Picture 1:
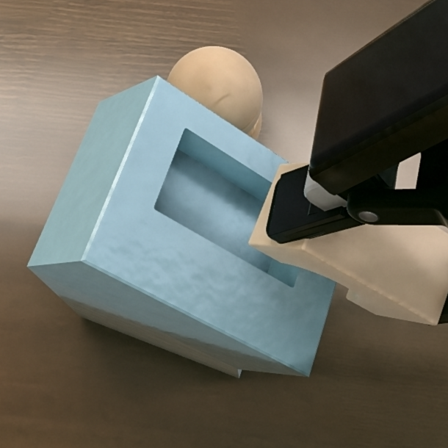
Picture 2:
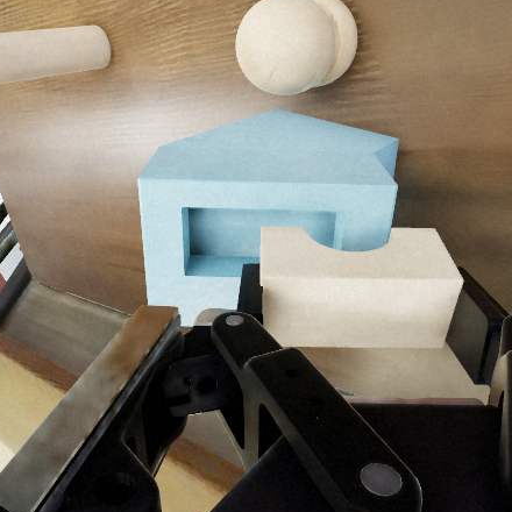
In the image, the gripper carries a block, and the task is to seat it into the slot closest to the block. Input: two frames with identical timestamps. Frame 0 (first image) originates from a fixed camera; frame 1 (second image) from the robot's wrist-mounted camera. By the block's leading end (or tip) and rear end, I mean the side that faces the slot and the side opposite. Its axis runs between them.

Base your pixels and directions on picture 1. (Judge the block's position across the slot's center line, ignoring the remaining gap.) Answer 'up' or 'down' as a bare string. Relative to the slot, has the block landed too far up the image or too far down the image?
down
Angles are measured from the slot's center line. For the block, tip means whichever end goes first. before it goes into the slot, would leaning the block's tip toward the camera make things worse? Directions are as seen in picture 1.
no
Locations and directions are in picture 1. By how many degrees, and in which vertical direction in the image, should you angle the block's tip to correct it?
6° down
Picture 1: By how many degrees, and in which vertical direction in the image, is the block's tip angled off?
6° up
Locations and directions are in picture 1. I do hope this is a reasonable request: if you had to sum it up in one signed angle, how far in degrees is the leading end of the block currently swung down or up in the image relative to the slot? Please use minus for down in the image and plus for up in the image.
+6°
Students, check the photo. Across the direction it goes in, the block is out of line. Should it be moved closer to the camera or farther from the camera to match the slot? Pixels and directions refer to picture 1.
Closer
